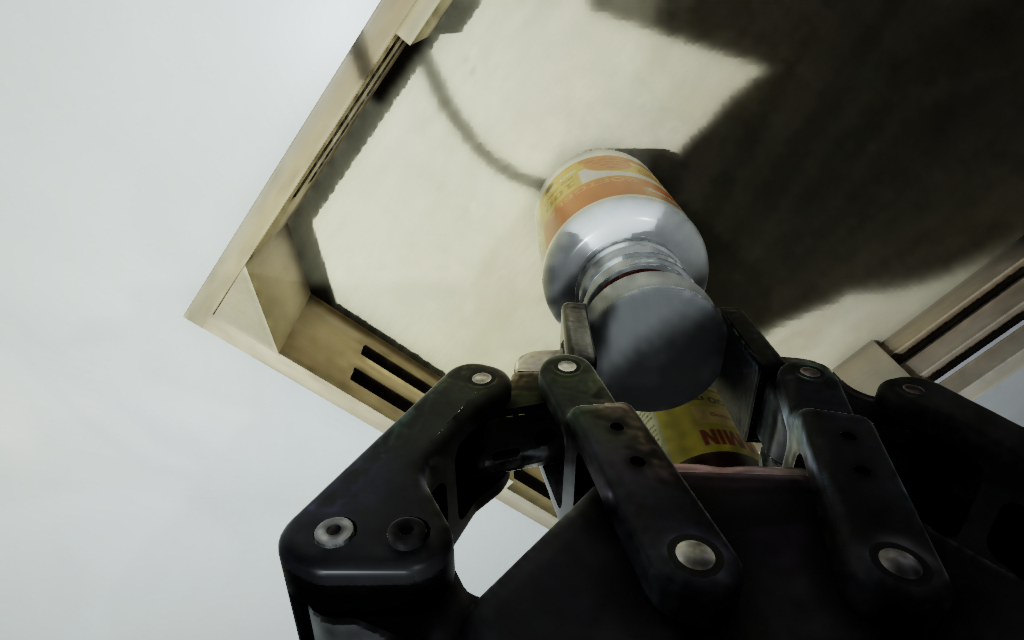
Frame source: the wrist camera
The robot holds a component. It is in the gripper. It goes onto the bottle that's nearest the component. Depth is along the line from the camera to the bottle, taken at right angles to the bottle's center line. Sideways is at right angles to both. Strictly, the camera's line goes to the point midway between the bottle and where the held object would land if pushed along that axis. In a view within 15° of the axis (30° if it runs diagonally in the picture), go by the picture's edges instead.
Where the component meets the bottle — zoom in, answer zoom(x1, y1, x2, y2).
zoom(520, 180, 760, 420)
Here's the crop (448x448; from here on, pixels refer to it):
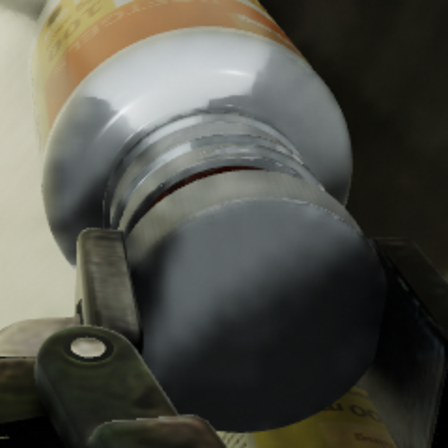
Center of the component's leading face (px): (239, 288)
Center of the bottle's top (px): (225, 254)
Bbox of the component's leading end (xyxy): [110, 169, 368, 396]
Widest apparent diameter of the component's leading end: 262 px
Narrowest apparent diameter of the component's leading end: 222 px
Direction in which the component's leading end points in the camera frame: [0.02, -0.44, 0.90]
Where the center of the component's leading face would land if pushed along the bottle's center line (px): (228, 263)
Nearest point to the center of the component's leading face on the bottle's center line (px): (236, 280)
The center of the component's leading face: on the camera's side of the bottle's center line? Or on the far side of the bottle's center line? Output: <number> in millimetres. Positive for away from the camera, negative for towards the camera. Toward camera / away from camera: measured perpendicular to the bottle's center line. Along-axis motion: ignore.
1.7
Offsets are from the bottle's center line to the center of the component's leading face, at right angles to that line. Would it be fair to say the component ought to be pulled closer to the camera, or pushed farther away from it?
pulled
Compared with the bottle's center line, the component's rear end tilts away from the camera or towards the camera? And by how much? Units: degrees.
3.1 degrees towards
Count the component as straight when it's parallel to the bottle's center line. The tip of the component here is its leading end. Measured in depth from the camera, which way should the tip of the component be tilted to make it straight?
Toward the camera
